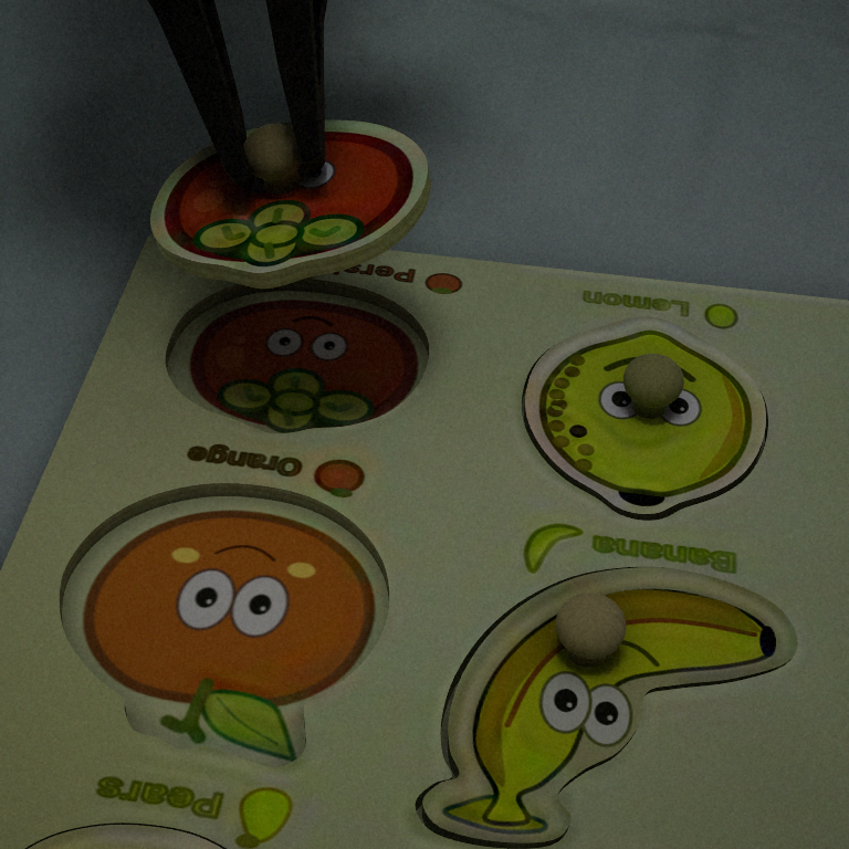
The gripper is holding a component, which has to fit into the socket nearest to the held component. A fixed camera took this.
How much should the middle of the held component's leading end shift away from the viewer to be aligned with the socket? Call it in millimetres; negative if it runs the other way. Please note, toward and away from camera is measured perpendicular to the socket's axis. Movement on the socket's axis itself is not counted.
+2.1
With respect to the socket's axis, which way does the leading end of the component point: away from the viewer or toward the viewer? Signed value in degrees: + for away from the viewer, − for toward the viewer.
-1
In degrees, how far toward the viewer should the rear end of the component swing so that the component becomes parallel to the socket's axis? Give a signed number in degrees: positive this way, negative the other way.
+1
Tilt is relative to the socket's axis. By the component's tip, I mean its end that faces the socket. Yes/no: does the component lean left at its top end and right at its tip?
yes
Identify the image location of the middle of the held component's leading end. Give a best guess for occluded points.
[292, 206]
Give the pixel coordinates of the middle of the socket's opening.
[297, 349]
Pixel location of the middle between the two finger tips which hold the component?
[277, 173]
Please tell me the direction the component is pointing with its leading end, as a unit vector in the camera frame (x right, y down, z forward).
[0.16, 0.70, 0.69]
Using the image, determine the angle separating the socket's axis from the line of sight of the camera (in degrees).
48
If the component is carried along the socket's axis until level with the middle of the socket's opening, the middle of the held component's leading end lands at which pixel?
[299, 356]
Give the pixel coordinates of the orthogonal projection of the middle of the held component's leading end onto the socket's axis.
[291, 200]
